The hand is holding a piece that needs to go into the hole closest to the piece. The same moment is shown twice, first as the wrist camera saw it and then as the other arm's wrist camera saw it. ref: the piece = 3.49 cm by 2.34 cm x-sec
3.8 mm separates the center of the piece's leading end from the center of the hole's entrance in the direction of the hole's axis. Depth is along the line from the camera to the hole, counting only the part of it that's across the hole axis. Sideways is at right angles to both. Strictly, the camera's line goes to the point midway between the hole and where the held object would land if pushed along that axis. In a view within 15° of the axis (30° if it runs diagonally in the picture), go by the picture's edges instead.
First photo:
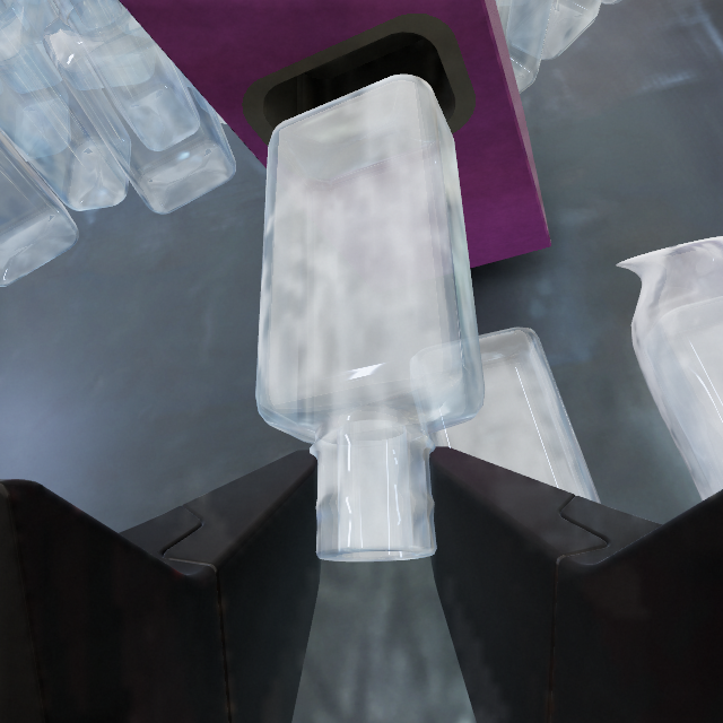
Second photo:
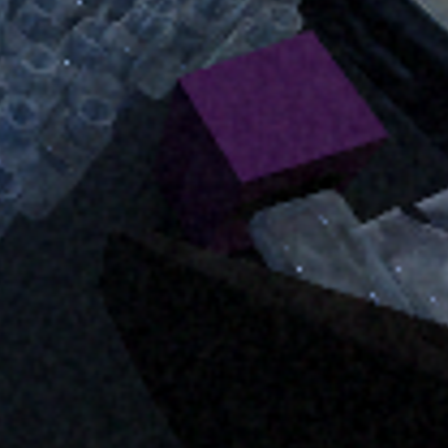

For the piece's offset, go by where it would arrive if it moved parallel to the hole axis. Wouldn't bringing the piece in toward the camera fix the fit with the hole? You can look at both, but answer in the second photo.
Yes
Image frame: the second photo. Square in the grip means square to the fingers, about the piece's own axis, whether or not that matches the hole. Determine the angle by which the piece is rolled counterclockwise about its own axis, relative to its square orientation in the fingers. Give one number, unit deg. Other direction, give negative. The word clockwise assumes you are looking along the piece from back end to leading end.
25
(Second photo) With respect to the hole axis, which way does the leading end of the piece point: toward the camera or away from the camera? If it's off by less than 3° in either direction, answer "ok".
ok
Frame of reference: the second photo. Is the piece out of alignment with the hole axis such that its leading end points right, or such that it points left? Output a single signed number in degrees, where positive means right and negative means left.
0
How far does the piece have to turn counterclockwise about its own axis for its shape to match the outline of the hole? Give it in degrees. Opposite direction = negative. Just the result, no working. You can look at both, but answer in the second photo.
-1
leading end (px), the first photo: (360, 135)
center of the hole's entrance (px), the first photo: (359, 109)
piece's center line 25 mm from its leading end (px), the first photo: (364, 236)
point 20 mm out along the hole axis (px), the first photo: (363, 188)
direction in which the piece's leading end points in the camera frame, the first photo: [-0.03, -0.91, 0.41]
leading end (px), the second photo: (289, 208)
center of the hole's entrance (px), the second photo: (288, 196)
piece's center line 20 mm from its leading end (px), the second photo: (316, 251)
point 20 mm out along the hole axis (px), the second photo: (316, 239)
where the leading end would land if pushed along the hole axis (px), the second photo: (284, 200)
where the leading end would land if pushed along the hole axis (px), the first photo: (360, 121)
